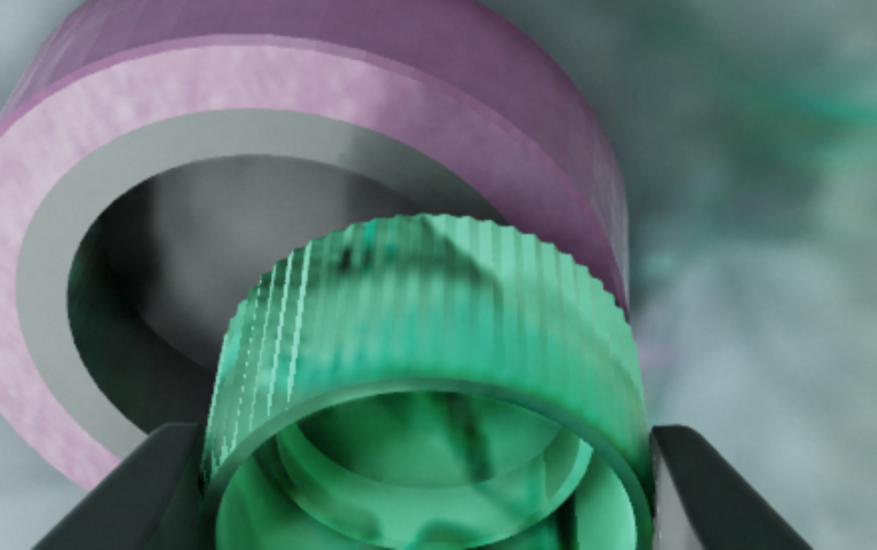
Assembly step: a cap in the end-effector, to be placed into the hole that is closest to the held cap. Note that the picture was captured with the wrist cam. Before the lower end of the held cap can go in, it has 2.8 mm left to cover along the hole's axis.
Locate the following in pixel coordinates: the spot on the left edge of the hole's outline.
[66, 290]
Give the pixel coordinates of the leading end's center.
[430, 370]
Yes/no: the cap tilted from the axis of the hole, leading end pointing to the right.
No
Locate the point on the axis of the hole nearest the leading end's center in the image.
[276, 357]
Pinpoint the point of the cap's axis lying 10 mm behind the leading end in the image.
[428, 468]
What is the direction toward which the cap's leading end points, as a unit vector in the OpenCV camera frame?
[-0.01, -0.53, 0.85]
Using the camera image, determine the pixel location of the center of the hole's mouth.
[283, 332]
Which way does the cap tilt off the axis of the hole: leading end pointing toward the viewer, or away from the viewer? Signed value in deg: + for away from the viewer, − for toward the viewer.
1
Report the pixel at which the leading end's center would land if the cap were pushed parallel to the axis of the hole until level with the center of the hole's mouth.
[434, 346]
